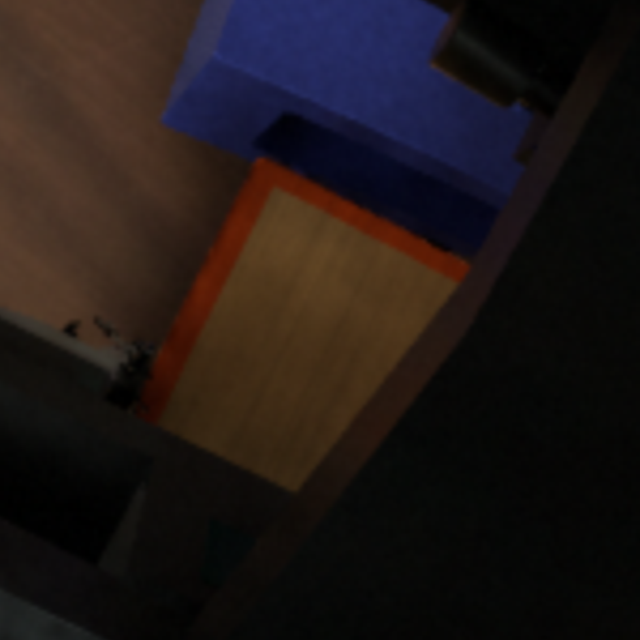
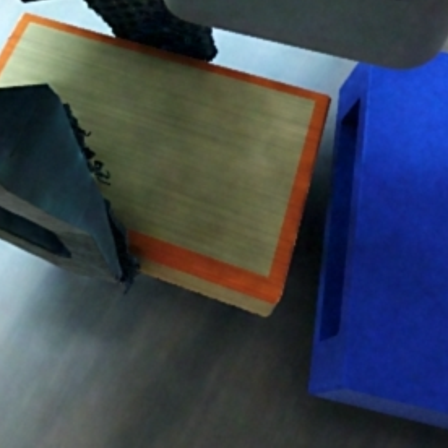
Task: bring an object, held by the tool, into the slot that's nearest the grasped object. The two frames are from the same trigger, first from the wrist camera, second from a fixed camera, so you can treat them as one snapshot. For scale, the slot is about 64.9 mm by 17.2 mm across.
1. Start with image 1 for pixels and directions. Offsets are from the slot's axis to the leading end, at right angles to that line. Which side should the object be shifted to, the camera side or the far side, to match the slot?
The far side, 2 mm.
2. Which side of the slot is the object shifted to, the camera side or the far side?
The camera side, 2 mm.
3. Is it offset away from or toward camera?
Toward
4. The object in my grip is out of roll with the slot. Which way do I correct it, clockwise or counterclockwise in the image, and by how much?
Clockwise, by 10°.
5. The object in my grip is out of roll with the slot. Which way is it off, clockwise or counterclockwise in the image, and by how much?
Counterclockwise, by 10°.
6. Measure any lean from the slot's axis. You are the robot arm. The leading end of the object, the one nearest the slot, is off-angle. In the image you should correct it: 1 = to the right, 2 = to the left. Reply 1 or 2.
2
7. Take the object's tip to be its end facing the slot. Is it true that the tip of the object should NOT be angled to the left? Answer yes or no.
no
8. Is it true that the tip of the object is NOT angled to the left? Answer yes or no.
yes
